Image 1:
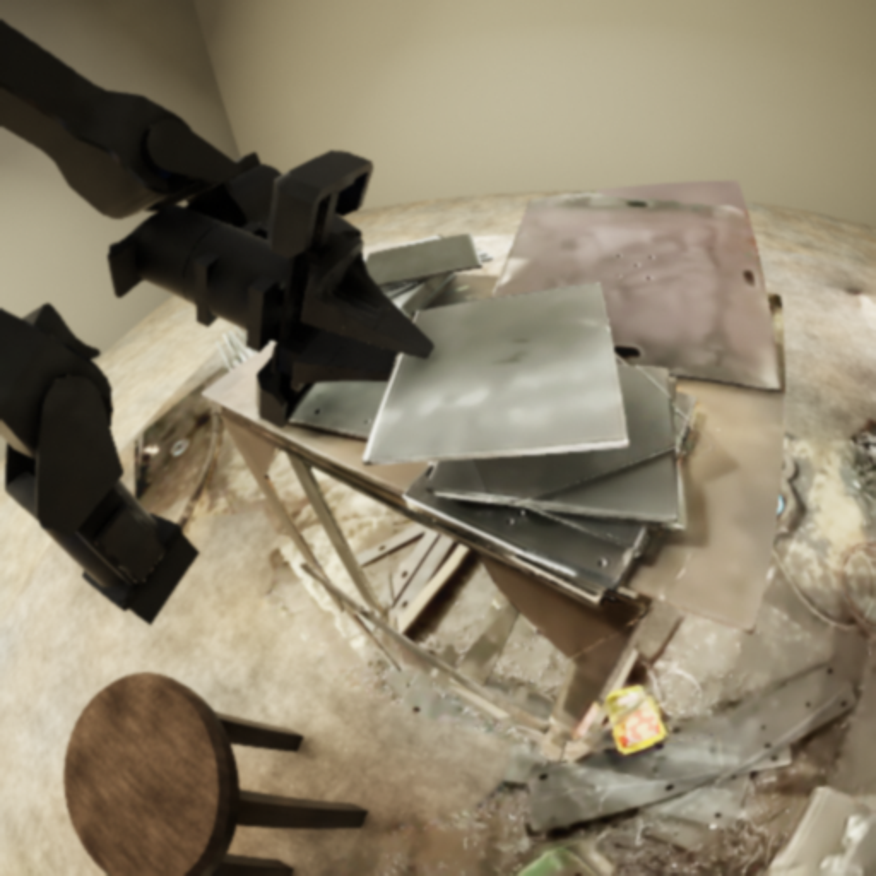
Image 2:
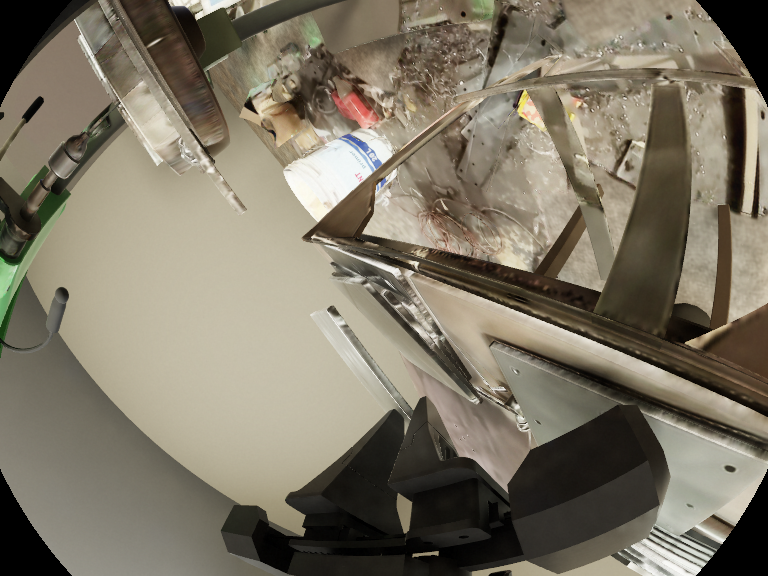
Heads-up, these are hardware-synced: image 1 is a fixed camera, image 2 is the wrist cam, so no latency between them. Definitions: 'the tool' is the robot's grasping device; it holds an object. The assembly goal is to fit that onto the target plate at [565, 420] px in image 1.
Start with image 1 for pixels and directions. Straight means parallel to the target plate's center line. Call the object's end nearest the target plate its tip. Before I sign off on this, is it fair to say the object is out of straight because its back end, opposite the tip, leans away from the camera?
No

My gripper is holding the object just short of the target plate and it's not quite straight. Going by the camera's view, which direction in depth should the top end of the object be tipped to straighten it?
Away from the camera

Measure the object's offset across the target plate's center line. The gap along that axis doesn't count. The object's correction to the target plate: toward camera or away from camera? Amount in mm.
Toward camera, 7.2 mm.

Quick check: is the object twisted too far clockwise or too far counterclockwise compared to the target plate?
counterclockwise

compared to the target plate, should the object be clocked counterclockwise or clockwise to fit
clockwise

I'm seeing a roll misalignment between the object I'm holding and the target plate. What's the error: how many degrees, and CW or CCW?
8° CCW

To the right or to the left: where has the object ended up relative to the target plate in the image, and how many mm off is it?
To the left, 34.6 mm

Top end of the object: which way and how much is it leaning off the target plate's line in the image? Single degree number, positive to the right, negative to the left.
-6°

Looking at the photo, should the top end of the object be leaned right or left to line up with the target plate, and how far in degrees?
Right, 6°
